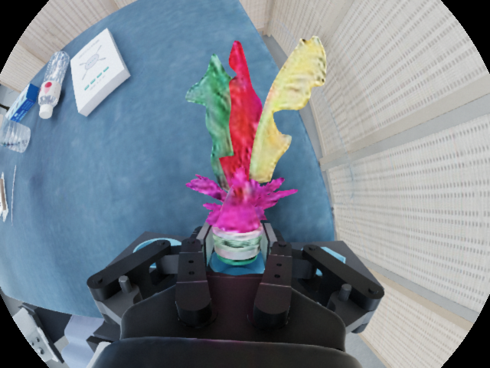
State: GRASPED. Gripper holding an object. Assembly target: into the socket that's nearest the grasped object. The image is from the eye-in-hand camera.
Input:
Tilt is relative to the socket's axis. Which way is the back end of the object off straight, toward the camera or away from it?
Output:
Away from the camera, by 4°.
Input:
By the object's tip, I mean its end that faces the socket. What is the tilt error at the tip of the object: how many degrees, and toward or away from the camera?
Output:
4° toward the camera
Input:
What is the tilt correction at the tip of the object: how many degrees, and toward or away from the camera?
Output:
4° away from the camera
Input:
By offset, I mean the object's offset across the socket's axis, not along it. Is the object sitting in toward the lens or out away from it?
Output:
out
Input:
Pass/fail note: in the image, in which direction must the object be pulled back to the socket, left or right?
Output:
Right
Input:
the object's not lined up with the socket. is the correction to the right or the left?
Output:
to the right
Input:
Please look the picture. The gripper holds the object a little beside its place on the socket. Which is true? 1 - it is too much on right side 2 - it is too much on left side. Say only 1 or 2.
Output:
2
